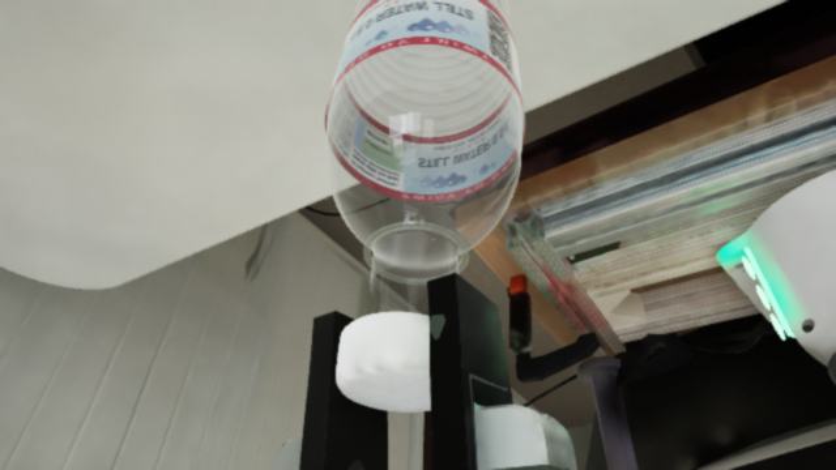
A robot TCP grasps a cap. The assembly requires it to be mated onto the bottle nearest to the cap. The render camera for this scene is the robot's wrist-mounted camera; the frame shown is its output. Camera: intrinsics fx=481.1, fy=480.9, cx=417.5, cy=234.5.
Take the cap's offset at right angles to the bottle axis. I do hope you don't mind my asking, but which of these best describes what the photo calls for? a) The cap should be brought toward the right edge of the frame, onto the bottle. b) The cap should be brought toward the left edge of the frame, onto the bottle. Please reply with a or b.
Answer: a

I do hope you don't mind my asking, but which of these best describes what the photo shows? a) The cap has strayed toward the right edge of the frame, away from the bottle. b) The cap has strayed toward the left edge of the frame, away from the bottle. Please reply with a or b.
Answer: b

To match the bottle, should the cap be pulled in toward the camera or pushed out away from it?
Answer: Pushed out
